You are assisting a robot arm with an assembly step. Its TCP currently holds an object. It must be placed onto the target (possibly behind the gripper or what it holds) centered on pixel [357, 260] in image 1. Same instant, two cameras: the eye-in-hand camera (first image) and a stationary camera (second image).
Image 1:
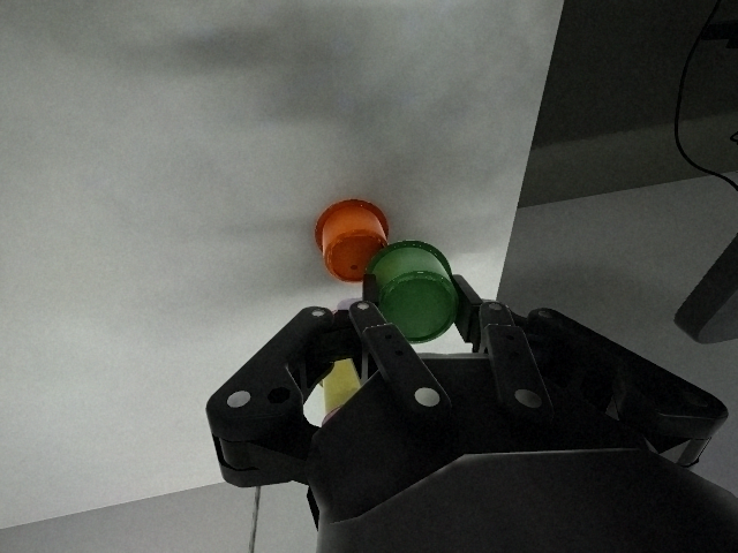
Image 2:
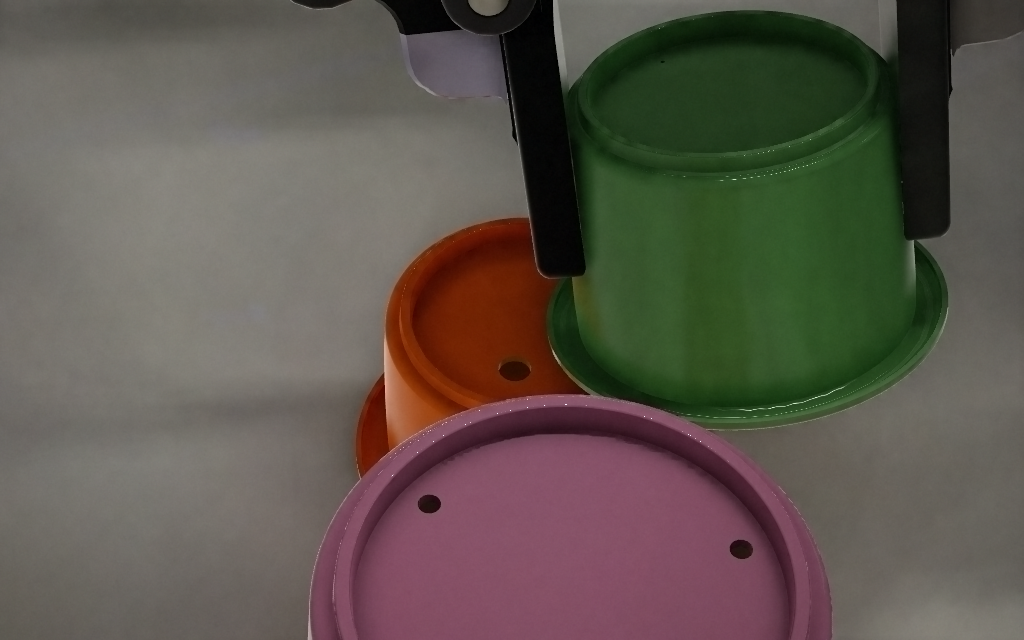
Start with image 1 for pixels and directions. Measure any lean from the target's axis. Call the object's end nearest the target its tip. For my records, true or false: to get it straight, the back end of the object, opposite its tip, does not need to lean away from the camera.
False

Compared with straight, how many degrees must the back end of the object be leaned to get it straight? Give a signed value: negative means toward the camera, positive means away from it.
+17°

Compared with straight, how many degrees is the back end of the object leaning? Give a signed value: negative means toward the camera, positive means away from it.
-17°

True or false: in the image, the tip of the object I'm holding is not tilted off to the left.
True

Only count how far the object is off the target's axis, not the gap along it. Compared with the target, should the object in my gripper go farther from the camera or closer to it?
It should go closer to the camera.

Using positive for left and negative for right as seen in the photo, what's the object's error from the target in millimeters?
-25 mm
